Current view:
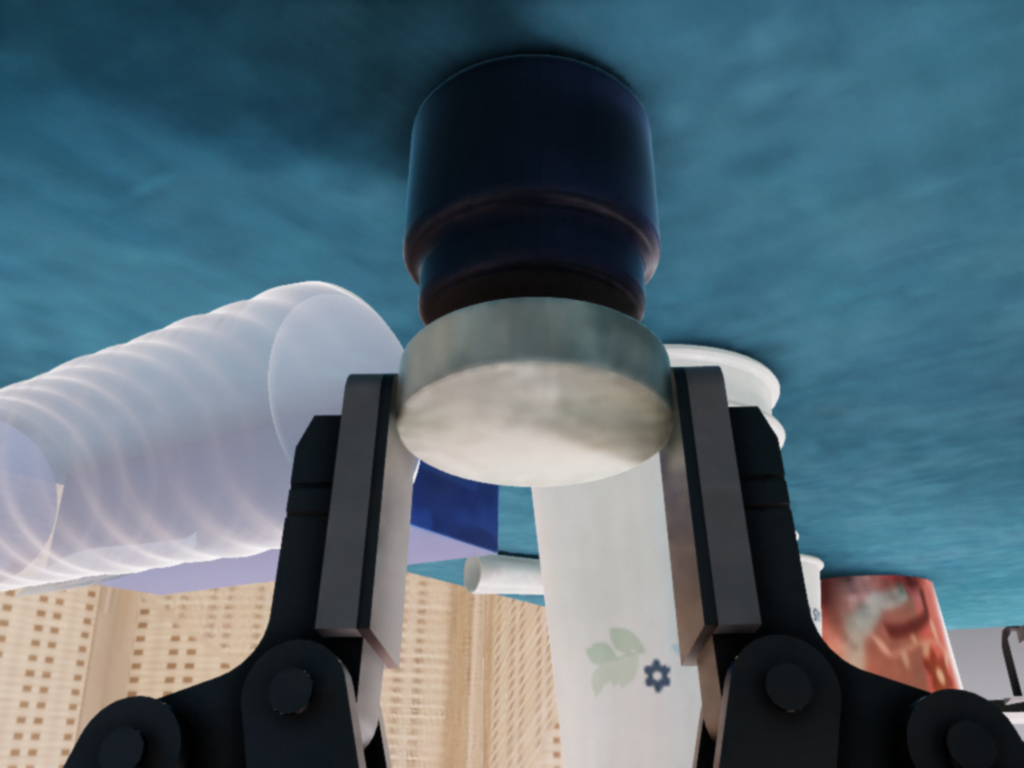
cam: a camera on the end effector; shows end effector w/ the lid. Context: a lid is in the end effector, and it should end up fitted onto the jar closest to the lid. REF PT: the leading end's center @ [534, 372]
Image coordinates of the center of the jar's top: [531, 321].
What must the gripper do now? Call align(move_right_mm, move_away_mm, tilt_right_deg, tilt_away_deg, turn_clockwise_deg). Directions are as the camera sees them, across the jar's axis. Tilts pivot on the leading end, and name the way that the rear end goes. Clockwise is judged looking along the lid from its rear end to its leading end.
align(-0.3, -0.4, 0, 7, 0)
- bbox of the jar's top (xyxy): [419, 263, 644, 367]
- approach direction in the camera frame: [0.01, -0.92, 0.39]
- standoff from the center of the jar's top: 8 mm
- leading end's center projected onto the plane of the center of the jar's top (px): [533, 322]
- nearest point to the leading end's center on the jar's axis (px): [531, 371]
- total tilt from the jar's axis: 7 deg
